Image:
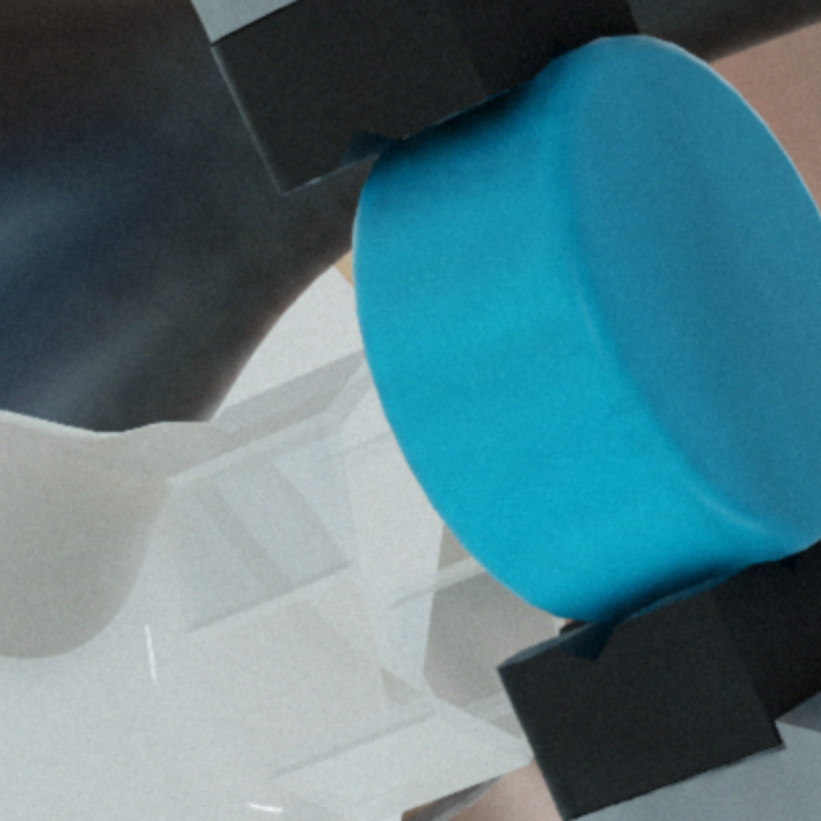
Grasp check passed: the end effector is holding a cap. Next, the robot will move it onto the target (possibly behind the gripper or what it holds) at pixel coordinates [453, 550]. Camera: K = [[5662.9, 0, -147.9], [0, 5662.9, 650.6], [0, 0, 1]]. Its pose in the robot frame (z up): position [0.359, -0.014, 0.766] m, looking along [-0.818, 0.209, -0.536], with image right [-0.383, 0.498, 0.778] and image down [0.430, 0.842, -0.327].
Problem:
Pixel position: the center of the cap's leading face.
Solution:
(510, 374)

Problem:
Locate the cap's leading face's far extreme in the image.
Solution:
(631, 327)

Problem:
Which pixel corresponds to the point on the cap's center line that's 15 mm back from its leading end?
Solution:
(725, 283)

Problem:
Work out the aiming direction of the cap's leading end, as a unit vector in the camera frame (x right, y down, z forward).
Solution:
[-0.73, 0.31, 0.60]

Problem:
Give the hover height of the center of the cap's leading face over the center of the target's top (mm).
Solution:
5 mm

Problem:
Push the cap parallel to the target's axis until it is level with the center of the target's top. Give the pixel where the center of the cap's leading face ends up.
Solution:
(438, 405)

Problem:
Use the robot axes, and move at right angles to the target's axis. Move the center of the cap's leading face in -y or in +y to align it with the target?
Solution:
+y

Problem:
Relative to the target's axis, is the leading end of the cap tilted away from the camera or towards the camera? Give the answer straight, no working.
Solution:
away

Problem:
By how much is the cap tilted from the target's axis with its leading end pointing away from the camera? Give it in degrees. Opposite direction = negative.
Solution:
4.7

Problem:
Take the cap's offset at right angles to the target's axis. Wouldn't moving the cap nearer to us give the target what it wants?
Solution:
Yes

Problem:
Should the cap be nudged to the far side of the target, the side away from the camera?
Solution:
No

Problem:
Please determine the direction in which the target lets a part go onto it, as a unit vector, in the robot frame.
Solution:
[0.00, 0.00, -1.00]

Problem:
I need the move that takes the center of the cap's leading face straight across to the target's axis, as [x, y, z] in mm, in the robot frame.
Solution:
[7.3, 6.4, 0.0]

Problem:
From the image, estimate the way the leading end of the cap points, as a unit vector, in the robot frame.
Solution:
[-0.08, 0.02, -1.00]

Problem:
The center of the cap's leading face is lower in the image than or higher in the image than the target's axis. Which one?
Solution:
higher
